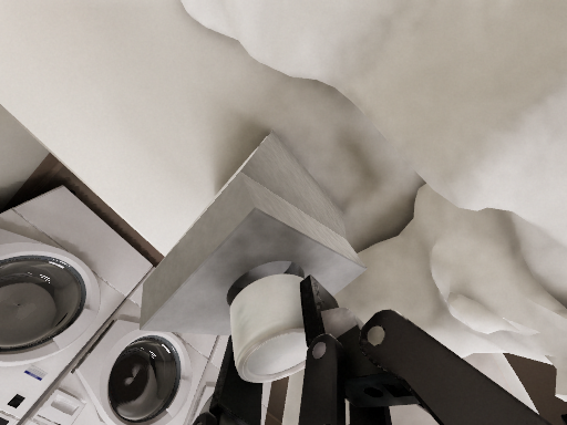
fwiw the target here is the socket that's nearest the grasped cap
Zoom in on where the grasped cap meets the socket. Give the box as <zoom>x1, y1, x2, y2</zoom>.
<zoom>210, 220, 360, 370</zoom>
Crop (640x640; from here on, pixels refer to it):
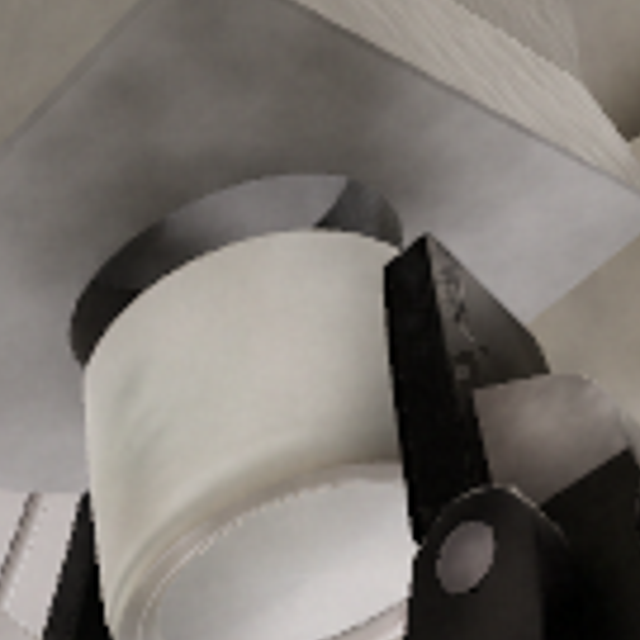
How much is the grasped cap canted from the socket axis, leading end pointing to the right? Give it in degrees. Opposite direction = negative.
4
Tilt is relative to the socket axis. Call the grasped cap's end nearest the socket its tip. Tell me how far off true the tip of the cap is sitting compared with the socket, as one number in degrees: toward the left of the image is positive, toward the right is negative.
-4°
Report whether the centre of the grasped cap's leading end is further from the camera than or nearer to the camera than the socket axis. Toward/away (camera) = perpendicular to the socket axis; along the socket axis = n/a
nearer
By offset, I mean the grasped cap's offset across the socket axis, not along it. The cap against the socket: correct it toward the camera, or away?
away
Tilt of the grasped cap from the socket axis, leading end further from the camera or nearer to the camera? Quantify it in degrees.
7 degrees further
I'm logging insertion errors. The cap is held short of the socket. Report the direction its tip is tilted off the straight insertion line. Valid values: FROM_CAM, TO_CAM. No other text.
FROM_CAM
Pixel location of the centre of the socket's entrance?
(246, 292)
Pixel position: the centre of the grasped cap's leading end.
(270, 354)
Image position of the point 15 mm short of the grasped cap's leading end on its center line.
(300, 471)
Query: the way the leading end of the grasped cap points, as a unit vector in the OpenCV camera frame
[-0.25, -0.56, 0.79]
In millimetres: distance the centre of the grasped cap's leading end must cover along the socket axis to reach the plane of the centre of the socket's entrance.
10 mm
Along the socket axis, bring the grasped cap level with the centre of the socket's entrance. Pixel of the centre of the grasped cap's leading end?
(246, 283)
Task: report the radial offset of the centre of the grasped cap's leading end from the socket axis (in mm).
2
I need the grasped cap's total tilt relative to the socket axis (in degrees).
8
